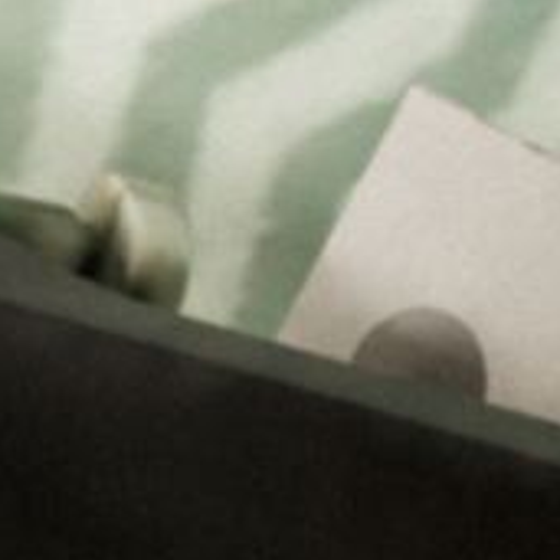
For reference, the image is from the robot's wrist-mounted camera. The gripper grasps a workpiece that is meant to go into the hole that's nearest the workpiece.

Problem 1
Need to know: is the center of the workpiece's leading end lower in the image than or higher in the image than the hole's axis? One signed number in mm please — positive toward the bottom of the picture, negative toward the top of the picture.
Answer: -2
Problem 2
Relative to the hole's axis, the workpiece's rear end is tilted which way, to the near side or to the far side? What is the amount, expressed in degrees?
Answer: 19° to the far side
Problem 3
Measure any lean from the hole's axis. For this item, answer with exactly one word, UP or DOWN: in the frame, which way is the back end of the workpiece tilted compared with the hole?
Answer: DOWN
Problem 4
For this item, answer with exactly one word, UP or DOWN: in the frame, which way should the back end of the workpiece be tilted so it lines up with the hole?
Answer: UP
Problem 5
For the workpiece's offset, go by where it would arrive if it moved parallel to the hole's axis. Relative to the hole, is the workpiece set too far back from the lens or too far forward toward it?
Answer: Too far back from the lens, 1 mm.
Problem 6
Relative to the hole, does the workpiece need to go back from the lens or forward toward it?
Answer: Forward toward the lens, 1 mm.
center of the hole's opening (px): (412, 392)
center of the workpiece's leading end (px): (158, 277)
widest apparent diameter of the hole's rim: 178 px
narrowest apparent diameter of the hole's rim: 143 px
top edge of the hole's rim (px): (440, 308)
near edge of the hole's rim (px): (481, 416)
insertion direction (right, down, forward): [0.61, 0.24, 0.76]
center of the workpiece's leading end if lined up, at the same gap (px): (159, 308)
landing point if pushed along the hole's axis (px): (409, 365)
